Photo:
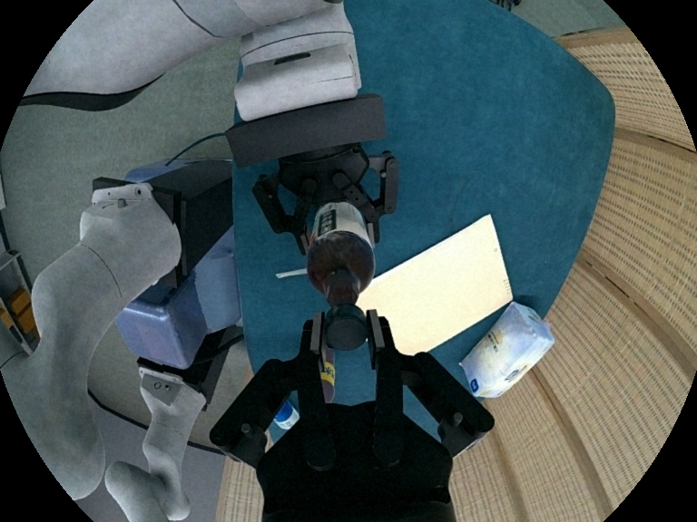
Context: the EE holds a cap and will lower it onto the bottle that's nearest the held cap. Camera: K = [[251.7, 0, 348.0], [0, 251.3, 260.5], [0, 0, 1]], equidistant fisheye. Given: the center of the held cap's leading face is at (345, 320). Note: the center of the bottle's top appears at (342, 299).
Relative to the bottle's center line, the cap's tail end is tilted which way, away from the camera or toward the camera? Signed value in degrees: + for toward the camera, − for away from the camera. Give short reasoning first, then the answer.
If it were straight, the cap would be seen about 43° from end-on
It's seen about 32° from end-on
Its tail end leans 43 - 32 = 11° toward the camera, so its leading end points away from the camera
So: 11
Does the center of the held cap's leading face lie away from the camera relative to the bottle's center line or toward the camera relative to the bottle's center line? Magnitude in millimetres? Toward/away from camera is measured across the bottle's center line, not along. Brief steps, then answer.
Leading end at (345, 320), bottle at (342, 299)
Gap along the axis ≈ 15.3 mm
Pushed straight on, it lands at (344, 307)
Its miss has a component of 8.2 px away from the camera
Scale that way ≈ 1.0 px/mm
Offset = 8.2 / 1.0 = 8.2 mm
So: away, 8.2 mm
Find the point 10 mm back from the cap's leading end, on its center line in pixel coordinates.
(346, 327)
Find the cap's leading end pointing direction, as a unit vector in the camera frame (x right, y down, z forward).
[-0.05, -0.32, 0.95]
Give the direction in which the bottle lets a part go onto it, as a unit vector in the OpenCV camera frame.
[-0.05, -0.48, 0.87]
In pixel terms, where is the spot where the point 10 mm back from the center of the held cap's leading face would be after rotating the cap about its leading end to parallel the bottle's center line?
(346, 329)
